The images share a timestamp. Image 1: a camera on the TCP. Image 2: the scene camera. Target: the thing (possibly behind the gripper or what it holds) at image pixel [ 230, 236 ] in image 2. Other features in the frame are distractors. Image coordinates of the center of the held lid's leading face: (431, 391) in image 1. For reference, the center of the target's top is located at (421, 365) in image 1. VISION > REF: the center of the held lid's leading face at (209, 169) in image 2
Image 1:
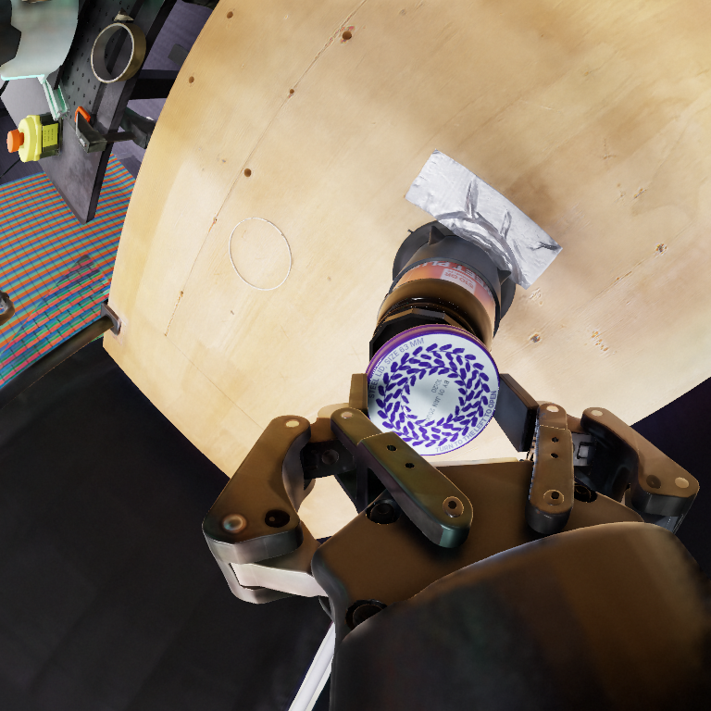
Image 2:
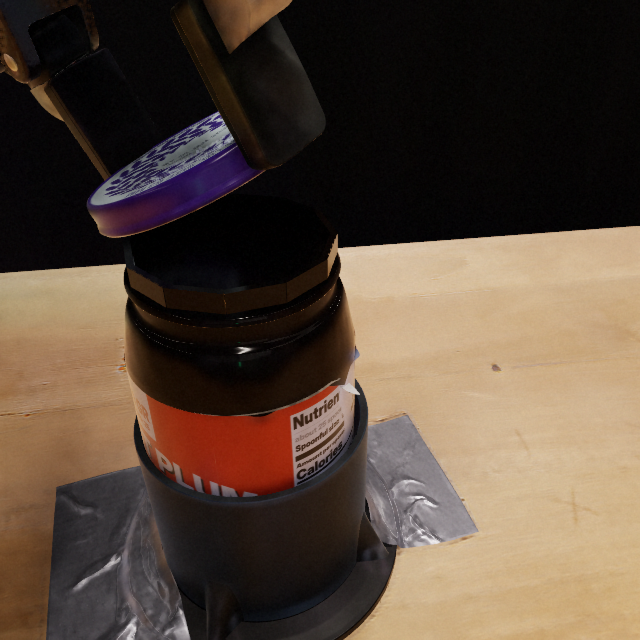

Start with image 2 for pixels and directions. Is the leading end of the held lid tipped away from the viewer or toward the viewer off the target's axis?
toward
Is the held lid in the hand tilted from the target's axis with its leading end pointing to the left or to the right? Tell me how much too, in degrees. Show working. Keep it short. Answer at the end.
Leading end at (209, 169)
10 mm back along its center line: (190, 136)
If it were straight, that would be at (204, 133)
The difference has a component of 15.0 px to the left
At about 3.83 px/mm, that's 15.0 / 3.83 = 3.9 mm
Its tail end leans asin(3.9 / 10) = 23° that way, so its leading end points to the right
Answer: 23° right
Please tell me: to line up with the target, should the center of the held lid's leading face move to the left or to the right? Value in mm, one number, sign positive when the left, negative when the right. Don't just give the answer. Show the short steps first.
Leading end at (209, 169), target at (230, 236)
Gap along the axis ≈ 16.5 mm
Pushed straight on, it lands at (215, 224)
Its miss has a component of 13.9 px to the left
Scale that way ≈ 3.55 px/mm
Offset = 13.9 / 3.55 = 3.9 mm
Answer: -3.9
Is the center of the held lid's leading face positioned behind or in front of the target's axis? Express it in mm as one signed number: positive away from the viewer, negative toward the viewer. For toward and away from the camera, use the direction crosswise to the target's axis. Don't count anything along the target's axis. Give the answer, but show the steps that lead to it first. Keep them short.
Image 2: leading end at (209, 169), target at (230, 236)
Image 1: leading end at (431, 391), target at (421, 365)
Let g be the gap along the axis, d the offset away from image 2's camera, and s the offset to the right in image 2
s ≈ -3.9 mm
In image 2 it looks 18.5 mm out along the axis: 0.89 g + 0.45 d + 0.01 s = 18.5
In image 1 it looks 9.2 mm across the axis (right is positive): 0.9 d - 0.43 s = 9.2
Solving: g = 16.6 mm, d = 8.4 mm
Answer: 8.4
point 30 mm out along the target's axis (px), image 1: (406, 401)
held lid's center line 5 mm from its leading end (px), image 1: (433, 396)
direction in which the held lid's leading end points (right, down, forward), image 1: [0.02, -0.35, 0.94]
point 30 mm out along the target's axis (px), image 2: (219, 128)
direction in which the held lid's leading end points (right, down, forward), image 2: [0.42, 0.77, 0.48]
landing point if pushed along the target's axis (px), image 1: (437, 372)
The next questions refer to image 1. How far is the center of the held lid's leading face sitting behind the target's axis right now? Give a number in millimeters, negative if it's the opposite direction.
0.5
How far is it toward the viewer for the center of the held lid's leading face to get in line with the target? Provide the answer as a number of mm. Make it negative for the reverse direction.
0.5
